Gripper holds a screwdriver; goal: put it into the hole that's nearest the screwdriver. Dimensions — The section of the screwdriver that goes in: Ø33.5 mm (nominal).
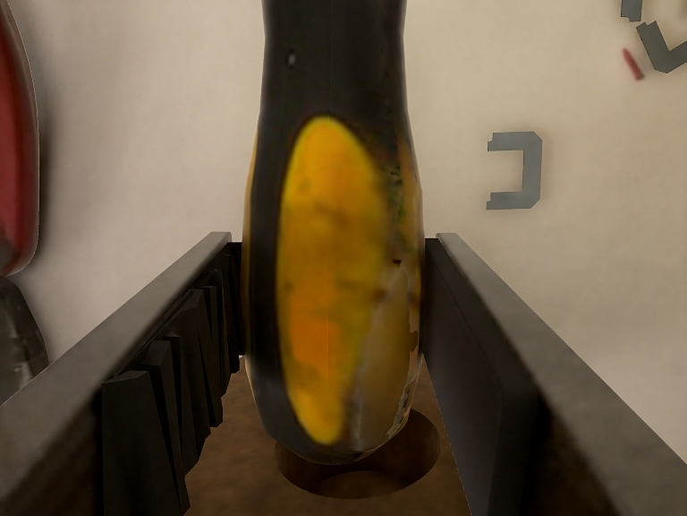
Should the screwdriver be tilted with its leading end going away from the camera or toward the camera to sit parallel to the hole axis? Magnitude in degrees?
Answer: Away, 1 degree
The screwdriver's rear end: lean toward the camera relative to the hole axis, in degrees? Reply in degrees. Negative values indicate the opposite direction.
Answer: -1
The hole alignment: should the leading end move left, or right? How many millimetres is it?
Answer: Right, 4.8 mm
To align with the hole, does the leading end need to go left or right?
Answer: Right
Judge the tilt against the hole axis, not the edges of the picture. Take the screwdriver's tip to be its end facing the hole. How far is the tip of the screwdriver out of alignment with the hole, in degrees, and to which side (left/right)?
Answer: 5 degrees, left
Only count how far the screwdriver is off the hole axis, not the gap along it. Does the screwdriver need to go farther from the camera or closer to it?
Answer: Farther from the camera, by 3.7 mm.
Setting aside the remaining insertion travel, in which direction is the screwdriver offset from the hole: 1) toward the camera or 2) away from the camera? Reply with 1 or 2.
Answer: 1
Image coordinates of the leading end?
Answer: [333, 441]
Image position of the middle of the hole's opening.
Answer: [357, 440]
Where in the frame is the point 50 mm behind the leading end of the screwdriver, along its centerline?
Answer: [336, 187]
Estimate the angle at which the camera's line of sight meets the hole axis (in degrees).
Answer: 57 degrees
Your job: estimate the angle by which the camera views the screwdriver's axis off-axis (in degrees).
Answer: 58 degrees
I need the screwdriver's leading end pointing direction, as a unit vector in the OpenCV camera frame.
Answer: [-0.02, 0.99, 0.16]
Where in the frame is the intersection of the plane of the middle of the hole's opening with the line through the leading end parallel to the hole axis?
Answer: [334, 452]
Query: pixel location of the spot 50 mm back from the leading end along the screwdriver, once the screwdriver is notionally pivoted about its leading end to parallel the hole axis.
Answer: [313, 188]
